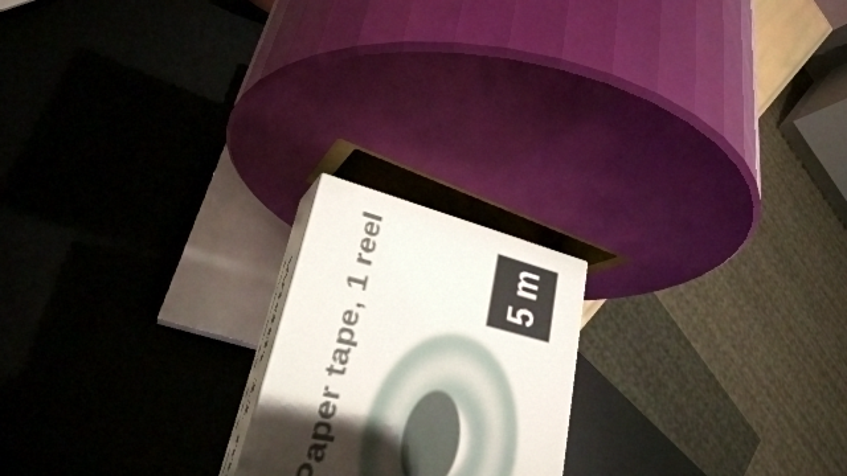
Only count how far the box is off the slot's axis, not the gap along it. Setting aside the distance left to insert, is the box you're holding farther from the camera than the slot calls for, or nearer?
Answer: Farther
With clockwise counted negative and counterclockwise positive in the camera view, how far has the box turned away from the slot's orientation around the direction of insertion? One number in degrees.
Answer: +2°
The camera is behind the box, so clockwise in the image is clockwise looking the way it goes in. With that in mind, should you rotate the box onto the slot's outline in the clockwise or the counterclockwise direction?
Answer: Rotate it in the clockwise direction.
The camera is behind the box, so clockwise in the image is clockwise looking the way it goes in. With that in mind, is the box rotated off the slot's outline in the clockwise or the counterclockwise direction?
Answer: It's rotated off in the counterclockwise direction.
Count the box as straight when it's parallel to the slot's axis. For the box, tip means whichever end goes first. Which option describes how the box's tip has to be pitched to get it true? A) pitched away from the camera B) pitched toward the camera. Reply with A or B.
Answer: A
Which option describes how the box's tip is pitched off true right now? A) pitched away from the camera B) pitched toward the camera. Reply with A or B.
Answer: B
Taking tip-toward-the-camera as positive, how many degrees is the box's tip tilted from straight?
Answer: 4 degrees
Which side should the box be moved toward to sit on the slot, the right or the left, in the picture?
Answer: right
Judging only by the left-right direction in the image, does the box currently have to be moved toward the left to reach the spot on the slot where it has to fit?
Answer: No
